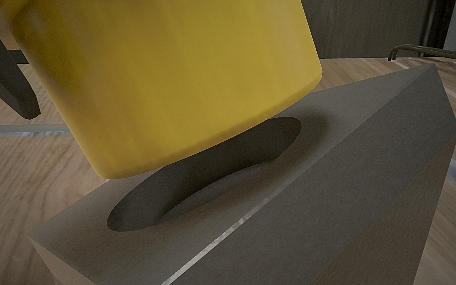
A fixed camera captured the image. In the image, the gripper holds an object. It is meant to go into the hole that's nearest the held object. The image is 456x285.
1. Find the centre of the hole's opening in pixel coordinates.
(201, 168)
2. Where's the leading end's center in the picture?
(209, 126)
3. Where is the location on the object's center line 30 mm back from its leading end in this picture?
(163, 25)
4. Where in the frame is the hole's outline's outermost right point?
(295, 118)
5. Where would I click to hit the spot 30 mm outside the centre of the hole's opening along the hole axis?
(157, 86)
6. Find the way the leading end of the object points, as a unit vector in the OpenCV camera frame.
[0.41, 0.89, 0.20]
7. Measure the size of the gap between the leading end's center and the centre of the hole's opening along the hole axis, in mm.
13.9 mm
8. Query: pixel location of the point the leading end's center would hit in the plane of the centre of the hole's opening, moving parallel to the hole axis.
(231, 168)
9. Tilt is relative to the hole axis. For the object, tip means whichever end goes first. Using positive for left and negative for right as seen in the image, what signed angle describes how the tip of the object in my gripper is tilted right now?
3.2°
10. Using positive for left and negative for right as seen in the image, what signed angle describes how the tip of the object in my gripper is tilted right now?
3.2°
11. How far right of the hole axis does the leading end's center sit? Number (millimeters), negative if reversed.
8.2
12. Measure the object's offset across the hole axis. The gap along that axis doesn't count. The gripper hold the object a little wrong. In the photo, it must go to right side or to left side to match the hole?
Left side
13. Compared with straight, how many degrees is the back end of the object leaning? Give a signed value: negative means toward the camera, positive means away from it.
+1.6°
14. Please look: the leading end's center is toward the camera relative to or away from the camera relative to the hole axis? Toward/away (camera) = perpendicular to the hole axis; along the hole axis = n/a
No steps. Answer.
toward
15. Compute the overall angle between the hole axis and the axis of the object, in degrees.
3.5°
